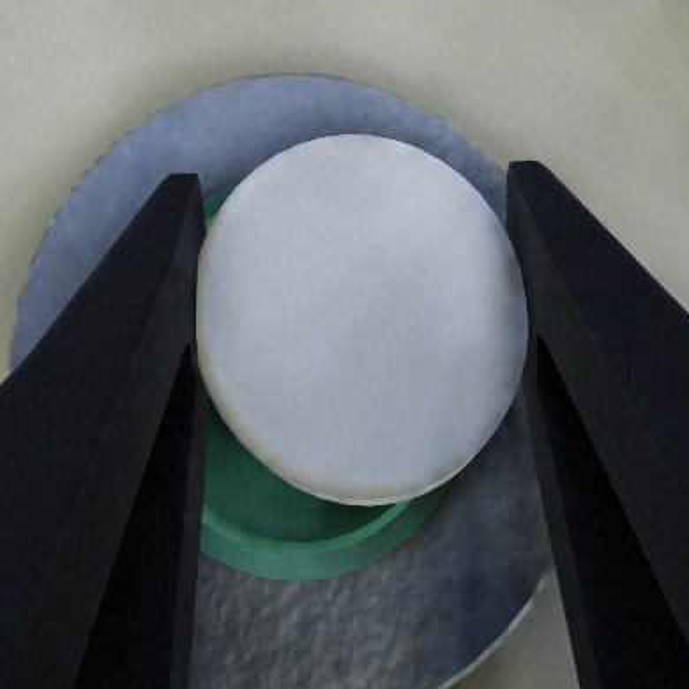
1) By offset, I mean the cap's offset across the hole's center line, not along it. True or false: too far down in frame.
False

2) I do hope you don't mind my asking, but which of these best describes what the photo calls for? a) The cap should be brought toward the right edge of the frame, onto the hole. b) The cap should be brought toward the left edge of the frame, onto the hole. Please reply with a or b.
b

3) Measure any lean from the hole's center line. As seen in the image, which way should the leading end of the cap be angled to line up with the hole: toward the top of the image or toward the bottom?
top

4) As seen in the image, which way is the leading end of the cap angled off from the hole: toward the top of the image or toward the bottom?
bottom
